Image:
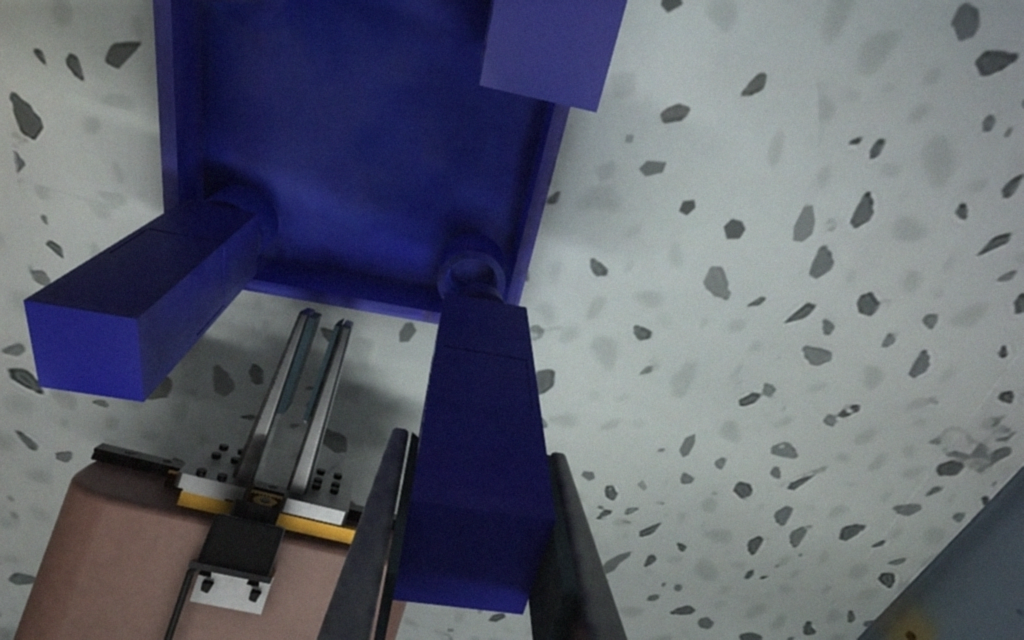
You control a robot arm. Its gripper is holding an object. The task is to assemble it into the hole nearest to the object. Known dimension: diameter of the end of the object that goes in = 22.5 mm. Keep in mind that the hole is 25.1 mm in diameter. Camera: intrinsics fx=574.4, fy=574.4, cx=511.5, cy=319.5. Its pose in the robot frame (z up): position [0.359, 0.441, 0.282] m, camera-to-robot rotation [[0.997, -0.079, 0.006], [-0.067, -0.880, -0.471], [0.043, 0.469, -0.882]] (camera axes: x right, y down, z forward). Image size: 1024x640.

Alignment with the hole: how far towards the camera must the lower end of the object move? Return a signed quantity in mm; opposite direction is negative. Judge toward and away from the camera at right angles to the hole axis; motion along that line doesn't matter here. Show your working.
Leading end at (478, 305), hole at (471, 283)
Gap along the axis ≈ 41.1 mm
Pushed straight in, it lands at (479, 266)
Its miss has a component of 17.1 px closer to the camera
Scale that way ≈ 1.95 px/mm
Offset = 17.1 / 1.95 = 8.8 mm
=> -8.8

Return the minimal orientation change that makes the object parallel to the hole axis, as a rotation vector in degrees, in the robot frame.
[1, 0, 0]

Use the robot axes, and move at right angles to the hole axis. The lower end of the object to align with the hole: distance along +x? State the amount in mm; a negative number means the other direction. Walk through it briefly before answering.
Move right ≈ -3.5 mm, along [0.99, -0.13, 0.00]
Move farther from the camera ≈ 8.8 mm, along [-0.13, -0.99, 0.00]
x: -3.5 × 0.99 + 8.8 × -0.13 = -4.6 mm
=> -4.6

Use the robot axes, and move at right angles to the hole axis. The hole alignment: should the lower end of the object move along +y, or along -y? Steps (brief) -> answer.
Move right ≈ -3.5 mm, along [0.99, -0.13, 0.00]
Move farther from the camera ≈ 8.8 mm, along [-0.13, -0.99, 0.00]
y: -3.5 × -0.13 + 8.8 × -0.99 = -8.3 mm
=> -y

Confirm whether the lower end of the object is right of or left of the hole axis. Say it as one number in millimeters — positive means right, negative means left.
3.5

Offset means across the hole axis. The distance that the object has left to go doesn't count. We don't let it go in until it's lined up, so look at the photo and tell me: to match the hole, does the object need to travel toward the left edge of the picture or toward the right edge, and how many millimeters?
Toward the left edge, 3.5 mm

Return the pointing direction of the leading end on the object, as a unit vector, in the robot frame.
[0.00, -0.02, -1.00]

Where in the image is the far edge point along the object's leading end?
(477, 327)

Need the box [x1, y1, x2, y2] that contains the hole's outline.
[445, 258, 497, 306]

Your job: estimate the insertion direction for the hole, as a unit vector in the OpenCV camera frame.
[-0.04, -0.47, 0.88]

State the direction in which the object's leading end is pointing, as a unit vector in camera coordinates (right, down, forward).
[-0.04, -0.46, 0.89]

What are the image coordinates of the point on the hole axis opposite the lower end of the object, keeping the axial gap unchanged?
(469, 324)
